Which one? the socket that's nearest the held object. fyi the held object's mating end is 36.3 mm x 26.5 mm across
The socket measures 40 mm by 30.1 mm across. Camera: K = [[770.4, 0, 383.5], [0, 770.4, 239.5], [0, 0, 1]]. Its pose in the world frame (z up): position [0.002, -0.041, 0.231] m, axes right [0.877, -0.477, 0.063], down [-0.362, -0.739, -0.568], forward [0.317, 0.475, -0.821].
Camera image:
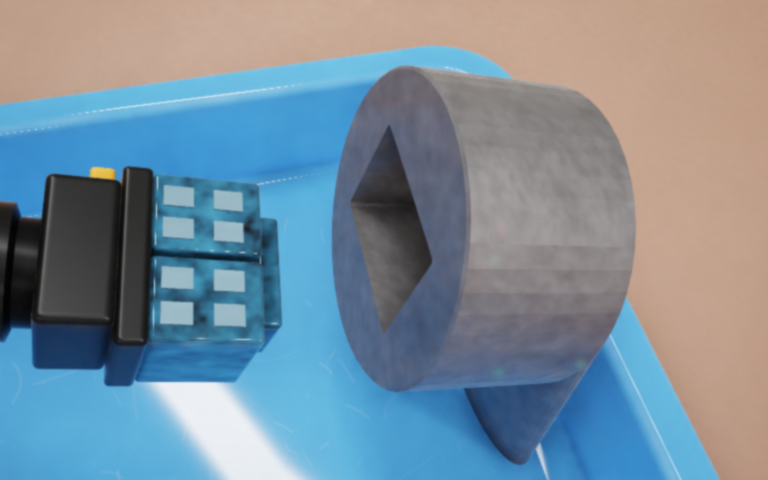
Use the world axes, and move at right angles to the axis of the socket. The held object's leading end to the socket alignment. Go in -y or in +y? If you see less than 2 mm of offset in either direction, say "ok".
+y

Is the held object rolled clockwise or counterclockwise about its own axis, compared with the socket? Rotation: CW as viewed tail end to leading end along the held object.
clockwise

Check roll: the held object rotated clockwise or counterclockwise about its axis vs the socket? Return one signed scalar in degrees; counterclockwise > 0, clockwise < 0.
-10

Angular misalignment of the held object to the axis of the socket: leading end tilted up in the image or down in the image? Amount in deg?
3° down

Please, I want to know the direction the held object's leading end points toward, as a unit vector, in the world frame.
[0.90, -0.32, -0.29]

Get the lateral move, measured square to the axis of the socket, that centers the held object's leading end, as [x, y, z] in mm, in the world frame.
[4.6, 14.5, 1.4]

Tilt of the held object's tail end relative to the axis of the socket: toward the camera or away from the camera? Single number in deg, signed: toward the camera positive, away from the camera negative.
-2

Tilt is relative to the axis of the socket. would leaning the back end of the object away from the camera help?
no

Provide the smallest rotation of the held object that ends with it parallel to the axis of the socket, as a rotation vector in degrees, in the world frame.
[1, 0, 3]

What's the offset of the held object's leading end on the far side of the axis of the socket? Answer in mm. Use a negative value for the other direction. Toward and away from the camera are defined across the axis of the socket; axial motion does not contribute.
-7.5

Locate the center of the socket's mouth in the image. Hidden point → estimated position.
(386, 228)

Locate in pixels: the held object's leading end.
(270, 286)

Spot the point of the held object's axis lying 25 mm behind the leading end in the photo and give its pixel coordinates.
(147, 279)

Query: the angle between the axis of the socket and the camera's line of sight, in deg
66

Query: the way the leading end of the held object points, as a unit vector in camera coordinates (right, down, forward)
[0.92, 0.08, 0.37]

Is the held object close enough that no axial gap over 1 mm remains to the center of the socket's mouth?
no

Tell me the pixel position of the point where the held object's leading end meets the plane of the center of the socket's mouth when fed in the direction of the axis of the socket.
(399, 286)

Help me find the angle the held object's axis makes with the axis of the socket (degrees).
4
